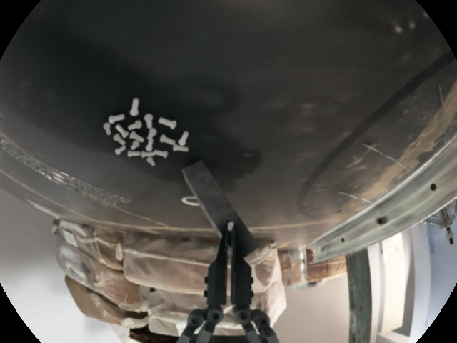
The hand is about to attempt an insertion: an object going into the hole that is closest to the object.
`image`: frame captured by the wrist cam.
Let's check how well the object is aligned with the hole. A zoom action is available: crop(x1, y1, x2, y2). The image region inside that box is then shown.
crop(180, 180, 280, 280)
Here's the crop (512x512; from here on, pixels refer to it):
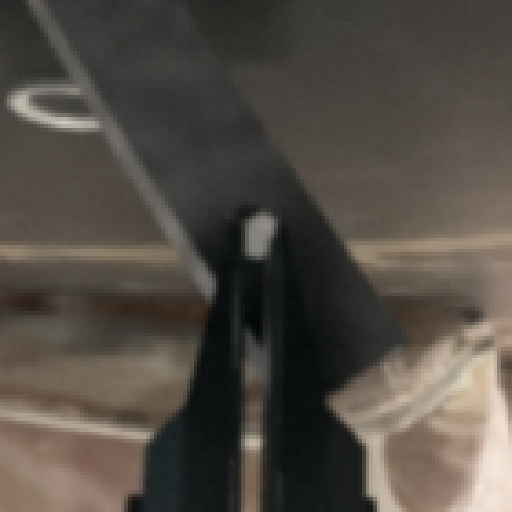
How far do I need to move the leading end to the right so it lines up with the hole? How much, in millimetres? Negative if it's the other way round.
-1
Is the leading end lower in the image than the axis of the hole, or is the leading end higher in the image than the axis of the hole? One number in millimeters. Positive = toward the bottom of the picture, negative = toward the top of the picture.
3
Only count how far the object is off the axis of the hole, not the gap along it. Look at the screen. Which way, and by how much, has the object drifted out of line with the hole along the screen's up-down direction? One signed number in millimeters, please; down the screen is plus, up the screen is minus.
+3 mm
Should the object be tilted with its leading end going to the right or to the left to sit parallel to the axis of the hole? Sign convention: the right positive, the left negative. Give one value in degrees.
-1
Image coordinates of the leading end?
(254, 240)
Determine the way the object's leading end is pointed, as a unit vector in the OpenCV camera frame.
[-0.09, 0.46, 0.88]
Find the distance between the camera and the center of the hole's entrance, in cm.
14.2 cm
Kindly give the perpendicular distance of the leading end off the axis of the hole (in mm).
3
